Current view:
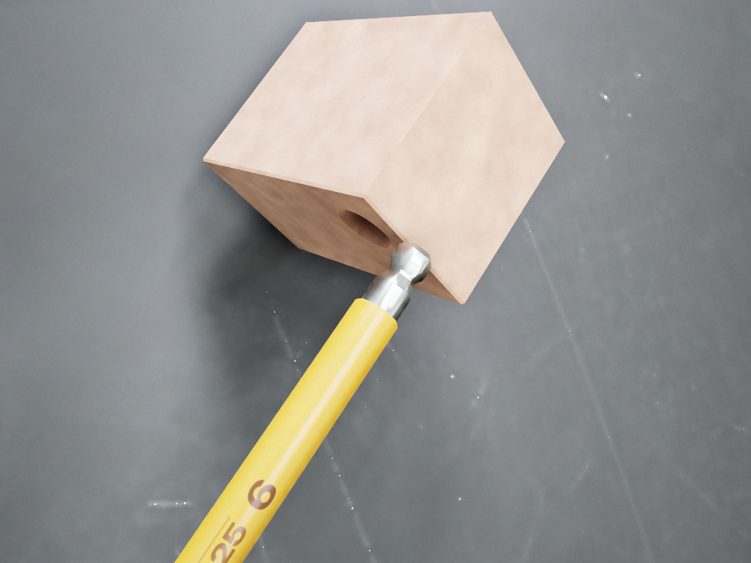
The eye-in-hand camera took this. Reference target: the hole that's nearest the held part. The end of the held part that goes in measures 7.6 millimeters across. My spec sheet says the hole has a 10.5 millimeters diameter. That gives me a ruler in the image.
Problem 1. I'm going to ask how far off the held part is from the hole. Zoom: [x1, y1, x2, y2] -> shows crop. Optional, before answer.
[260, 150, 600, 490]
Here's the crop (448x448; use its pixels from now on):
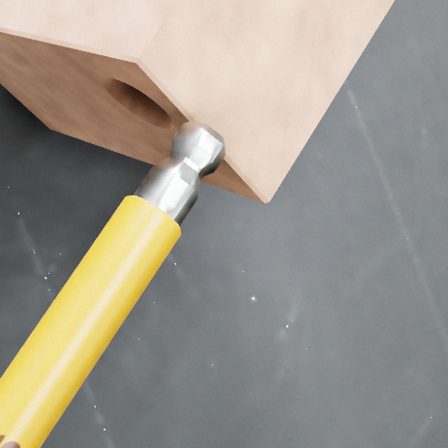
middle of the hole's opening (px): [138, 103]
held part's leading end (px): [209, 132]
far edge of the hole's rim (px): [133, 113]
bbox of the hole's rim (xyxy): [103, 78, 173, 128]
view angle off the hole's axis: 74.5°
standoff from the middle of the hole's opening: 0.7 mm
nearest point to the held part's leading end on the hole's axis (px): [135, 108]
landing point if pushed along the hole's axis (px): [212, 128]

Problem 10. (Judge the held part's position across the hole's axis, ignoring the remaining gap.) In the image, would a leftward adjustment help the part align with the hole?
Yes

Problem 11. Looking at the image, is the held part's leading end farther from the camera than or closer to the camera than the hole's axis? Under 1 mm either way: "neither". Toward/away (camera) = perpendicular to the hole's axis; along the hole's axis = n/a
closer

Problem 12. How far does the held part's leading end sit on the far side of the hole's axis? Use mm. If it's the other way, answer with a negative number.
-9.0

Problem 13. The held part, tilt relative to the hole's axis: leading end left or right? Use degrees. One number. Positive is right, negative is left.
+1.1

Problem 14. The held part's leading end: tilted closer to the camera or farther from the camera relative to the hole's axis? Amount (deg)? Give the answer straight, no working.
farther, 2.2°

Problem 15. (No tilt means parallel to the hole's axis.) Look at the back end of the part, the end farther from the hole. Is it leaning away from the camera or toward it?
Toward it
